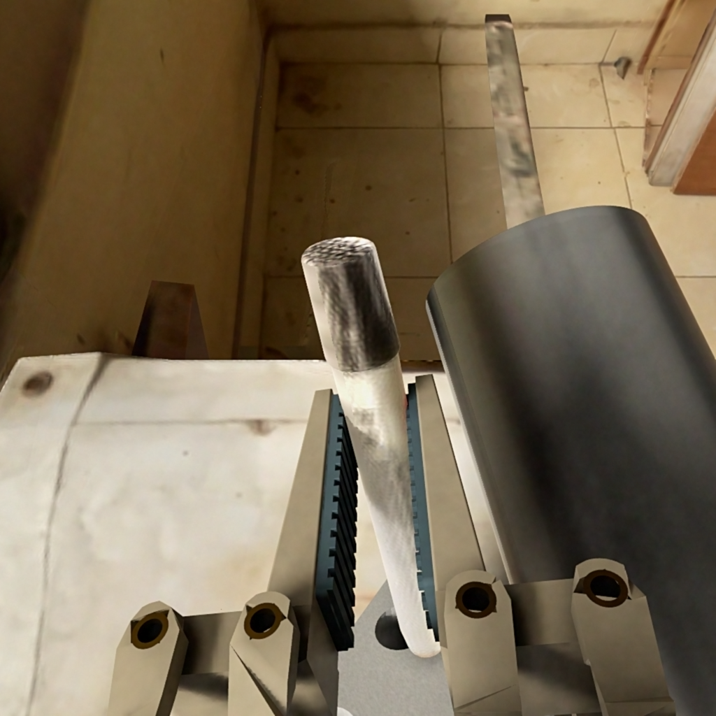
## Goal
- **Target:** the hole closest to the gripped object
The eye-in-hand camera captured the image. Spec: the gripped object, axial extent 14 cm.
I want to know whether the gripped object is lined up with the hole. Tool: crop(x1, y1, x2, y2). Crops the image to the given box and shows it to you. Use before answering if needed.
crop(240, 416, 540, 716)
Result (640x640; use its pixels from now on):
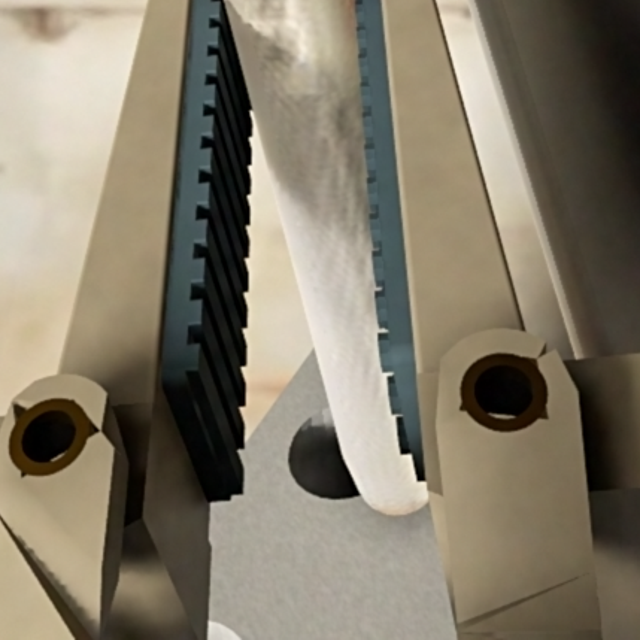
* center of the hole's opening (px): (340, 450)
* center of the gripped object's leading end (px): (397, 477)
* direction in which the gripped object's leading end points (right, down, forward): [0.19, 0.82, 0.54]
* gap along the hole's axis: 0.004 m
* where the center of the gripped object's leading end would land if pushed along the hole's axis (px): (400, 494)
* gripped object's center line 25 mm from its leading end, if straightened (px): (378, 354)
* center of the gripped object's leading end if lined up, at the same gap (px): (337, 433)
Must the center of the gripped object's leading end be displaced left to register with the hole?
yes
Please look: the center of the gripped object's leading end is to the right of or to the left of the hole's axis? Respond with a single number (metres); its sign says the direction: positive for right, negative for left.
0.008
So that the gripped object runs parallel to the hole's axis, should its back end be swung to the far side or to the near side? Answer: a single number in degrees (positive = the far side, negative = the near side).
9
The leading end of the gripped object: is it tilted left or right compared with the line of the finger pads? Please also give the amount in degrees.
0 degrees
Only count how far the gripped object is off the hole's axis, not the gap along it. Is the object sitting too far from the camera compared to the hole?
No
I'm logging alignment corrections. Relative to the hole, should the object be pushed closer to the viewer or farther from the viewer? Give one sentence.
It should be pushed farther from the viewer.
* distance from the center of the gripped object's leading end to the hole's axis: 0.013 m
